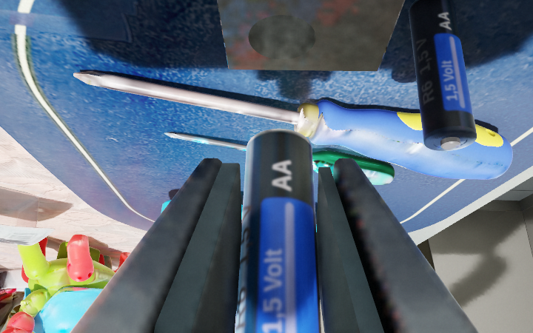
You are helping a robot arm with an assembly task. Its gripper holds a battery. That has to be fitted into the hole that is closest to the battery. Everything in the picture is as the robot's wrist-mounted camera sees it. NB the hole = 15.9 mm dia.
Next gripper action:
Swing the battery's back end 12° away from the camera, pivoting on its leading end. Shift the battery 2.5 mm towards the camera. Then slide it straight in.
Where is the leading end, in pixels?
[279, 147]
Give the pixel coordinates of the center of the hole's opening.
[282, 38]
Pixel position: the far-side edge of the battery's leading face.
[279, 165]
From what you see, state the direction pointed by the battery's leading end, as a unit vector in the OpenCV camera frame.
[0.01, -0.81, 0.59]
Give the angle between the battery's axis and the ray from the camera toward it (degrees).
53
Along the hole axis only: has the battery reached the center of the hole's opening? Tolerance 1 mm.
no
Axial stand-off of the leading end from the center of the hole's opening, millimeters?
27.2 mm
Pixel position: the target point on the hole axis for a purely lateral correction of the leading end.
[281, 142]
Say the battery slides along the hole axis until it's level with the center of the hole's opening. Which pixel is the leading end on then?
[280, 45]
